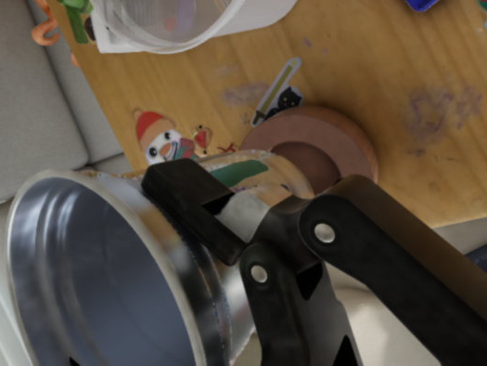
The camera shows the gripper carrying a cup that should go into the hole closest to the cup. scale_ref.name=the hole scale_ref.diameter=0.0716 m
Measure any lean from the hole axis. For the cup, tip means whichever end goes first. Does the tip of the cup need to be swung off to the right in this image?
No.
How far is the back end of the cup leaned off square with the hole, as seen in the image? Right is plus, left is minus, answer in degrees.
-7°
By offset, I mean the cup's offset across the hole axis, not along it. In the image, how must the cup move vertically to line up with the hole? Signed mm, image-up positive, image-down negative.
-20 mm
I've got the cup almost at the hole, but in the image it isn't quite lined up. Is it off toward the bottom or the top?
top
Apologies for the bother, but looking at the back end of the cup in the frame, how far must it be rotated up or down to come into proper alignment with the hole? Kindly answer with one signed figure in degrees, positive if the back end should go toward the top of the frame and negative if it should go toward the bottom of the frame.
-6°
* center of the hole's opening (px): (297, 182)
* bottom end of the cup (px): (264, 204)
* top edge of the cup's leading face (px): (269, 151)
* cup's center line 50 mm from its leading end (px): (216, 235)
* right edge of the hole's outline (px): (342, 191)
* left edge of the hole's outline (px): (256, 174)
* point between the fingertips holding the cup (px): (101, 244)
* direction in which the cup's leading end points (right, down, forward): [0.57, -0.15, 0.81]
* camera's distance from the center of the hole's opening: 28.8 cm
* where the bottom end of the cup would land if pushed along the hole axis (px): (301, 160)
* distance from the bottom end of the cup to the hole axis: 20 mm
